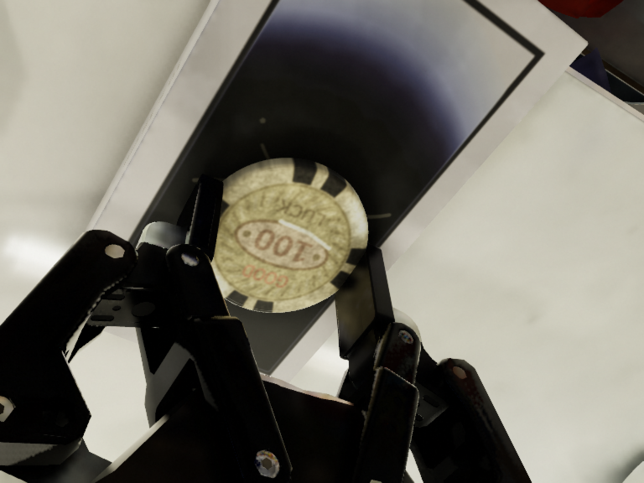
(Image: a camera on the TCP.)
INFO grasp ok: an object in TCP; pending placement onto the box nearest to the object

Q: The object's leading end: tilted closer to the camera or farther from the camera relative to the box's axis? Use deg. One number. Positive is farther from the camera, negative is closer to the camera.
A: 1
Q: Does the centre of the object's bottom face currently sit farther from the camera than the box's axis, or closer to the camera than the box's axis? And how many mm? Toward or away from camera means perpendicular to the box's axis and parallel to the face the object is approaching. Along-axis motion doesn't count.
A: Farther, 15.1 mm
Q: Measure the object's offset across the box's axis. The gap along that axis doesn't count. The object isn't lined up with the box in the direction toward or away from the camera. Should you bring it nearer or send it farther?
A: Nearer
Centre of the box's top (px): (292, 190)
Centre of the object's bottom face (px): (280, 234)
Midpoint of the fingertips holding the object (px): (282, 226)
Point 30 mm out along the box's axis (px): (298, 242)
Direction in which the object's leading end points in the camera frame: [-0.10, -0.56, 0.82]
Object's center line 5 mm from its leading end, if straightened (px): (281, 243)
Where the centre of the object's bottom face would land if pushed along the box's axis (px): (280, 229)
